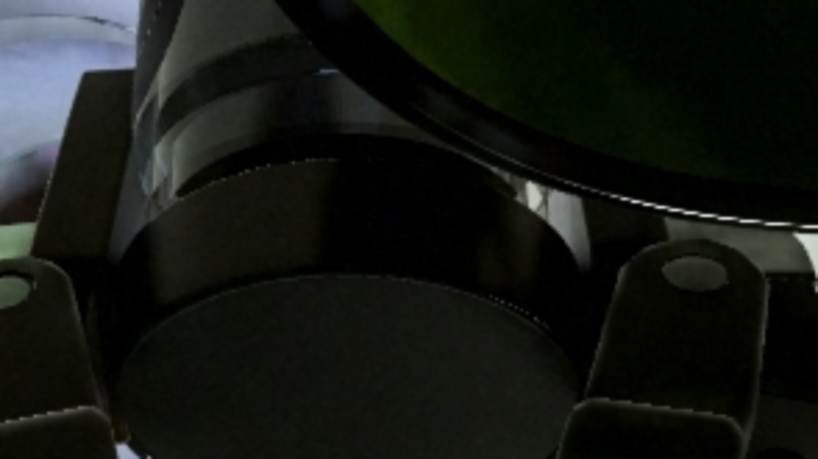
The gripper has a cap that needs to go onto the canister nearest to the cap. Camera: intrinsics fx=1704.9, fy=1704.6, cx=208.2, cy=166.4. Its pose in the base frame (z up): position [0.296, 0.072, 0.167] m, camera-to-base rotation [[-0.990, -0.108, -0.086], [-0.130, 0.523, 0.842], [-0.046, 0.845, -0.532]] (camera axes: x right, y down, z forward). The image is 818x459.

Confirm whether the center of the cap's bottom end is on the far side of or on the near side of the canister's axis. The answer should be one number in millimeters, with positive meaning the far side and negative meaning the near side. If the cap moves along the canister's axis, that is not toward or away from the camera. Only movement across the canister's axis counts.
0

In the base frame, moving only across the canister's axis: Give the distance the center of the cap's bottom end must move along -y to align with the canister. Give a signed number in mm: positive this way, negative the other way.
0

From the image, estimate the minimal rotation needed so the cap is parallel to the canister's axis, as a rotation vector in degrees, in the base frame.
[-7, -1, 0]

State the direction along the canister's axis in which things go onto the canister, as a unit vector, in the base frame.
[0.00, 0.00, -1.00]

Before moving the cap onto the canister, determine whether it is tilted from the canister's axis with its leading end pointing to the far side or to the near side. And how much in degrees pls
far side, 7°

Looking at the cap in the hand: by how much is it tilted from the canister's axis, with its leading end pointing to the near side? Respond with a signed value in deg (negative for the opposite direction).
-7

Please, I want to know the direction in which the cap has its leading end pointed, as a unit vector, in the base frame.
[-0.02, 0.12, -0.99]

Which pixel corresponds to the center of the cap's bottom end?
[346, 305]

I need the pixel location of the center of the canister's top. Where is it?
[345, 186]

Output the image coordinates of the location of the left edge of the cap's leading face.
[114, 303]

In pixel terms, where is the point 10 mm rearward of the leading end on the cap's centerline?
[346, 394]

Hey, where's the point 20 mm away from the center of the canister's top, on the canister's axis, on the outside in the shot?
[344, 368]

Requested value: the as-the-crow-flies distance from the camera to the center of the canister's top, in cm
17.1 cm

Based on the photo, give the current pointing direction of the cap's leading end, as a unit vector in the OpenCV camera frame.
[0.05, -0.77, 0.63]

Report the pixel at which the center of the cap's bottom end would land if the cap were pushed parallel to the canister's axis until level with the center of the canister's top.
[346, 189]

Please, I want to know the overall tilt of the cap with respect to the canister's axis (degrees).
7°
